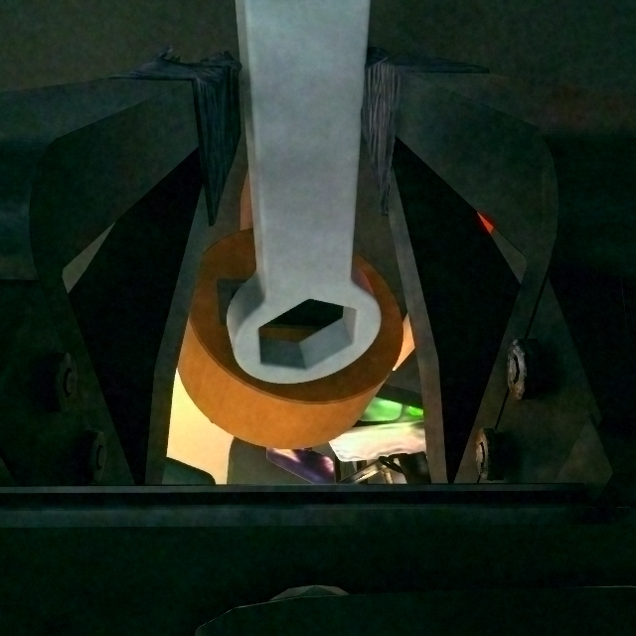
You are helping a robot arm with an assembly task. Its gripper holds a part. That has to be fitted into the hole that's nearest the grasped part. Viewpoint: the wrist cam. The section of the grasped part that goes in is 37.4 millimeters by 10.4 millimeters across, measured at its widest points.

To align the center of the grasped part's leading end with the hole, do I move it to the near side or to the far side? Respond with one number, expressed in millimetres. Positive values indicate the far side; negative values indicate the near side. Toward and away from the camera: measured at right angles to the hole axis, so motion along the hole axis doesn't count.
26.0

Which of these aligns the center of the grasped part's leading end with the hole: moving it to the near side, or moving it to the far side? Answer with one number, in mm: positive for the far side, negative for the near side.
26.0

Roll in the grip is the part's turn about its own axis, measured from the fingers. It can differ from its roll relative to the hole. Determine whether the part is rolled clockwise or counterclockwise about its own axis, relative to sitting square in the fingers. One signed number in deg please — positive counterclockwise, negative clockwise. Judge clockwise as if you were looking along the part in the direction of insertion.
15

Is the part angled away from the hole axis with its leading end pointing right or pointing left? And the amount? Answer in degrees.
right, 15°

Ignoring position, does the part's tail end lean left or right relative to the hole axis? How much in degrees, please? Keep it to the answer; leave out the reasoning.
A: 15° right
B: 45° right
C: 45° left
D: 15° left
D

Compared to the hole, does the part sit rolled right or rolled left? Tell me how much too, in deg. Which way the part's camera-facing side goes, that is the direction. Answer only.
right, 6°

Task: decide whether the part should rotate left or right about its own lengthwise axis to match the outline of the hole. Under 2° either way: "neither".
left

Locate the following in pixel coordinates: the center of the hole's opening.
[299, 305]

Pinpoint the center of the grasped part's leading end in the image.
[305, 366]

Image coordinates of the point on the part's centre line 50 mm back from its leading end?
[302, 230]

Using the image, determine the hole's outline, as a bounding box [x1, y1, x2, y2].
[230, 282, 367, 328]

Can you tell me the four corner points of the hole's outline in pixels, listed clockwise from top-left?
[230, 282], [358, 290], [367, 328], [233, 322]

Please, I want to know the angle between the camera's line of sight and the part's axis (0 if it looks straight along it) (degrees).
36°

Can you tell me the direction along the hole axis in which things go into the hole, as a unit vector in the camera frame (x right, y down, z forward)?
[-0.28, 0.60, 0.75]

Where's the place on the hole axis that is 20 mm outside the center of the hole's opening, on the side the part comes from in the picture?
[317, 262]

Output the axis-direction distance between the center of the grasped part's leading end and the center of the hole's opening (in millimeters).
7.1 mm

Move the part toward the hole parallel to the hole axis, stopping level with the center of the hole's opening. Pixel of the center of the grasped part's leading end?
[298, 380]
